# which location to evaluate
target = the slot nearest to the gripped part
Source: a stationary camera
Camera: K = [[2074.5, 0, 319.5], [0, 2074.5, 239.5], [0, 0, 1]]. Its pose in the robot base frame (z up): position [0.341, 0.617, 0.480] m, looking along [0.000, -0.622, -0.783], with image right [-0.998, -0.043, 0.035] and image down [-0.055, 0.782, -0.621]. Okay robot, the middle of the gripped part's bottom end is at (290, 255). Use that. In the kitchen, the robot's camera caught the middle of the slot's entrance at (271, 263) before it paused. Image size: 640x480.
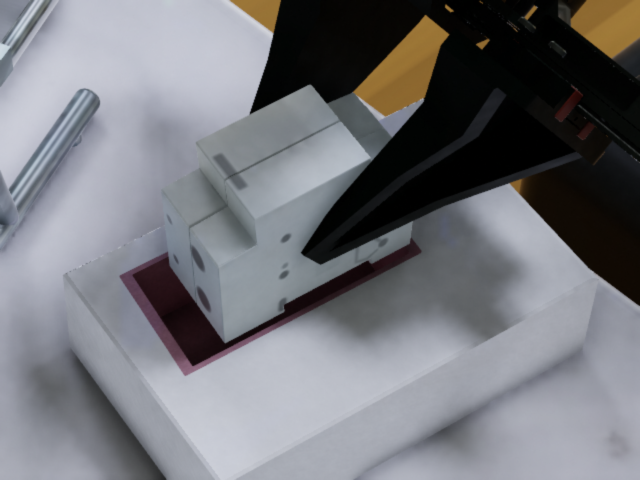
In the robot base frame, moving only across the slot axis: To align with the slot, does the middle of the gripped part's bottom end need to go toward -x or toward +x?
+x
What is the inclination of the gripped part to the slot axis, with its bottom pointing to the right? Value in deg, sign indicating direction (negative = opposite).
-1.0
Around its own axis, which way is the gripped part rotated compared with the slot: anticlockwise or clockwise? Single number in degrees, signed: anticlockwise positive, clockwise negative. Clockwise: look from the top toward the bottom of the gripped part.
+1.3
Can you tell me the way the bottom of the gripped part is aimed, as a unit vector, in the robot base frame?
[0.02, 0.02, -1.00]
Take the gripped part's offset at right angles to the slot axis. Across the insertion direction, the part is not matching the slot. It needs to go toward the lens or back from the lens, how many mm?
Toward the lens, 2 mm.
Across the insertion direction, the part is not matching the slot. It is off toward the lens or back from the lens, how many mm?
Back from the lens, 2 mm.
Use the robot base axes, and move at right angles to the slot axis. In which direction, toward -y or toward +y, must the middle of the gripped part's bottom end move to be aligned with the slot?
+y
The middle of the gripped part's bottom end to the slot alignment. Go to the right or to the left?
left
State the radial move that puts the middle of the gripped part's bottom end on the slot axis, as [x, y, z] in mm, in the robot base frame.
[5.5, 2.6, 0.0]
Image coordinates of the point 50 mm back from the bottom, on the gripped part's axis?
(298, 143)
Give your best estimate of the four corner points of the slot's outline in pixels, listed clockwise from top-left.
(125, 278), (344, 169), (415, 250), (192, 366)
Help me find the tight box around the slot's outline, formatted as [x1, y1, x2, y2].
[125, 169, 415, 366]
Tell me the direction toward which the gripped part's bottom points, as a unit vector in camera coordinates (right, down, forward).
[-0.05, 0.63, 0.77]
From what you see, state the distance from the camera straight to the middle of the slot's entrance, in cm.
61.6 cm
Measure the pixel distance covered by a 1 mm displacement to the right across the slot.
3.4
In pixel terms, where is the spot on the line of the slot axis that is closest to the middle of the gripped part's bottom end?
(271, 261)
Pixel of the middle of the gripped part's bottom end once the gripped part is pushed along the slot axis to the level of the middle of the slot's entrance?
(290, 258)
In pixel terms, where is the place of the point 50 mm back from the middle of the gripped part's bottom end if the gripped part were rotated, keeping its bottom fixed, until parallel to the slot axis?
(294, 145)
